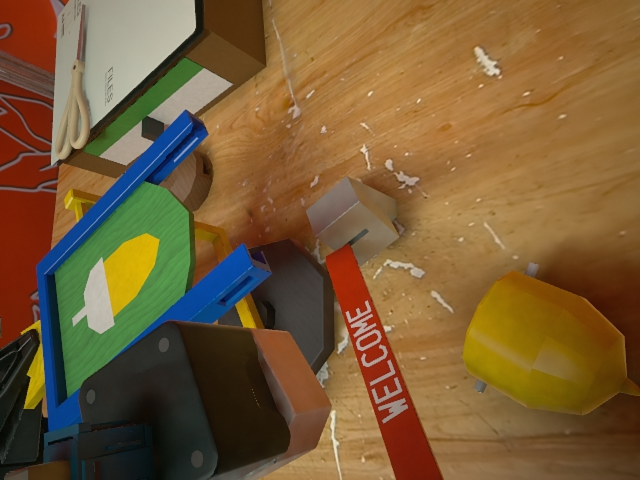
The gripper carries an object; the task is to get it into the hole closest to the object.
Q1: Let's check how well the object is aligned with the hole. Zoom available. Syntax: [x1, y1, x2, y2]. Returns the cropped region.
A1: [280, 200, 410, 330]
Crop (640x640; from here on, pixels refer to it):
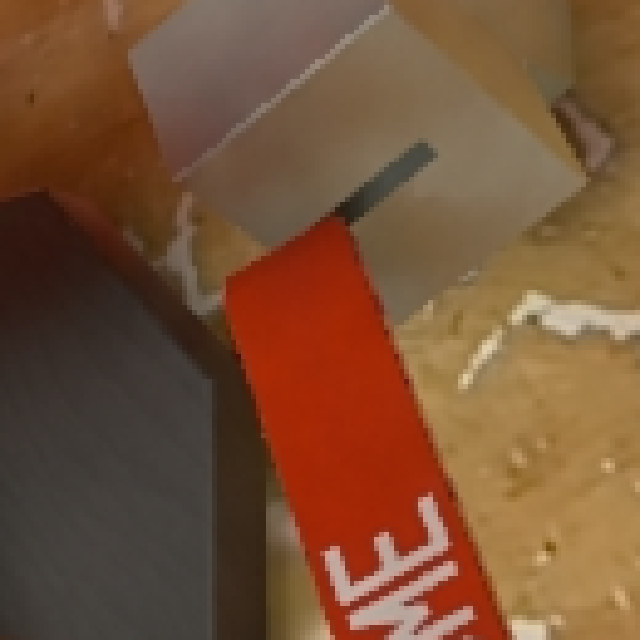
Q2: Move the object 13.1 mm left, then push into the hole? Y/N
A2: No. That move goes the wrong way. Turn the object 9.4 deg counterclockwise, as seen from its back end. Move the object 13.1 mm right. Then push it straight in.
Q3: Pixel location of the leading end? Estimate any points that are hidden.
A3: [281, 248]
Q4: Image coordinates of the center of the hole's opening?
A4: [372, 193]
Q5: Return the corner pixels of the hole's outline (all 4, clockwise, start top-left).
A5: [305, 230], [421, 138], [440, 154], [325, 245]
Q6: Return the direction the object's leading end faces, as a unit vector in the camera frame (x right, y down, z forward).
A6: [-0.22, -0.66, 0.72]
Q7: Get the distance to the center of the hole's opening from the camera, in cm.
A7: 28.0 cm
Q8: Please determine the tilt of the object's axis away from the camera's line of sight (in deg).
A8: 46.1
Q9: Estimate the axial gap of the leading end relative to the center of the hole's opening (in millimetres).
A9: 3.1
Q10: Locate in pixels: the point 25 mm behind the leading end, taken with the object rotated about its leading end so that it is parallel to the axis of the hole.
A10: [338, 392]
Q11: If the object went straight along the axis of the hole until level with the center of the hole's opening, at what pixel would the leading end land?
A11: [274, 231]
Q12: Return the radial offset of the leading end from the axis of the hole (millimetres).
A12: 13.1
